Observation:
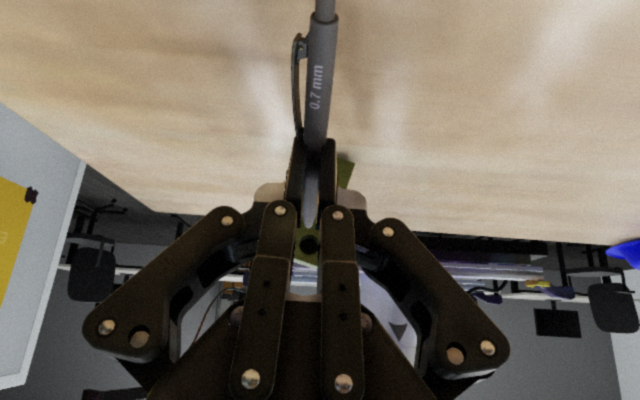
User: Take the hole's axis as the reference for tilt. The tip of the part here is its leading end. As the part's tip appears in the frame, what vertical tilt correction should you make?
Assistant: Tip tilted up
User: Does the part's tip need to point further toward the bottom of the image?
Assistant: No
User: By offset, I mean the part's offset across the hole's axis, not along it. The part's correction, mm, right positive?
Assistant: 1.4 mm
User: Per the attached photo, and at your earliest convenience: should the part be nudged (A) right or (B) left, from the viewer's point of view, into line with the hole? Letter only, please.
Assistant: A
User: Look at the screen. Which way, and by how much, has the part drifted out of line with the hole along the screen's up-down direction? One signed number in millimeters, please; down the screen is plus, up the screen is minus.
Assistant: -7.6 mm
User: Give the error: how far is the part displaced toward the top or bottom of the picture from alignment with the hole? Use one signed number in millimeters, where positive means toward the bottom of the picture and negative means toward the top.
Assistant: -7.6 mm
